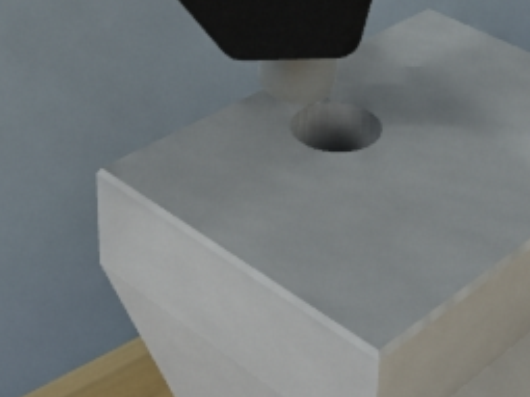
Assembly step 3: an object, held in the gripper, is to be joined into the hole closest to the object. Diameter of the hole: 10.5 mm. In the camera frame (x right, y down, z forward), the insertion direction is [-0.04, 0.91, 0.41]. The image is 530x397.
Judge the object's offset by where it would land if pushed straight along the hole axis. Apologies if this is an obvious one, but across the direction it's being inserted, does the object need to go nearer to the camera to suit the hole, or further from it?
nearer
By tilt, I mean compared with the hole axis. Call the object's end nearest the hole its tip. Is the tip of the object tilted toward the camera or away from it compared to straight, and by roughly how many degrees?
Away from the camera, 11°
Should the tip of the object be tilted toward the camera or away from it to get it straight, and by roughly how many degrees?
Toward the camera, 11°
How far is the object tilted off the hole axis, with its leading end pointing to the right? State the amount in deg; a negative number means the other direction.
-8
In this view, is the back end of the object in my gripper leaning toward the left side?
No
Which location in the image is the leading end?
[296, 78]
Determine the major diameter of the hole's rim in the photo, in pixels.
93 px
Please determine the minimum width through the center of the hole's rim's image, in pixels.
50 px
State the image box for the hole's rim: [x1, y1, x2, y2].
[289, 102, 382, 152]
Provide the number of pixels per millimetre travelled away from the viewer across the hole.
4.7
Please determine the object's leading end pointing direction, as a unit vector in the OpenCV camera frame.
[-0.18, 0.80, 0.57]
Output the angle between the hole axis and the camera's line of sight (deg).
58°
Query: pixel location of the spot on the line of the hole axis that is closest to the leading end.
[338, 85]
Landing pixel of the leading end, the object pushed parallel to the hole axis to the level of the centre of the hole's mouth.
[294, 119]
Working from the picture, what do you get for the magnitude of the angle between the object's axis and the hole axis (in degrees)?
14°
